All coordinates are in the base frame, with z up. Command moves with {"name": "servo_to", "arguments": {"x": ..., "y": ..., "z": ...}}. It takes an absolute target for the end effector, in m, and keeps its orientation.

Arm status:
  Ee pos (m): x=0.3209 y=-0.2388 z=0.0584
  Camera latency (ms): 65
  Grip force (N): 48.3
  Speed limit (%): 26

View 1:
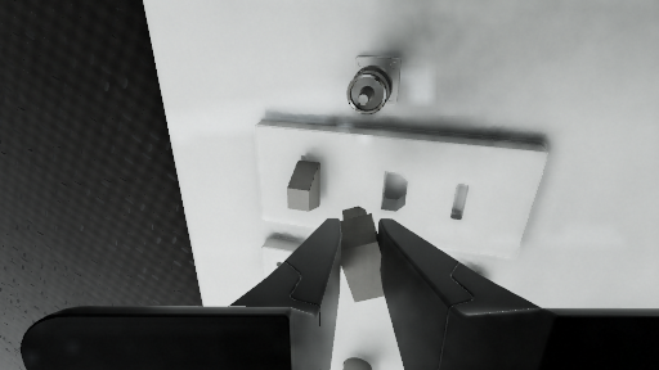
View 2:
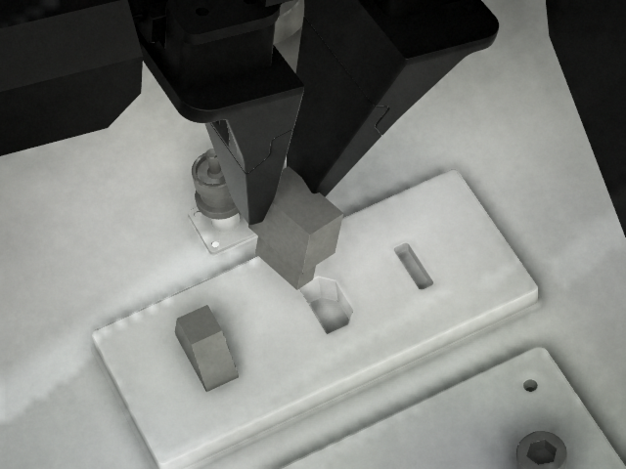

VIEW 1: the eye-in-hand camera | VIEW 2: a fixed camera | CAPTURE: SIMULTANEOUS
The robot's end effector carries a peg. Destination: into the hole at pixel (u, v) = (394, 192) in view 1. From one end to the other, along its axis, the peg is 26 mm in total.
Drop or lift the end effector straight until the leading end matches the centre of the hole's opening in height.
{"name": "servo_to", "arguments": {"x": 0.3209, "y": -0.2388, "z": 0.0306}}

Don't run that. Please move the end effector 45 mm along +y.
{"name": "servo_to", "arguments": {"x": 0.3209, "y": -0.1938, "z": 0.0584}}
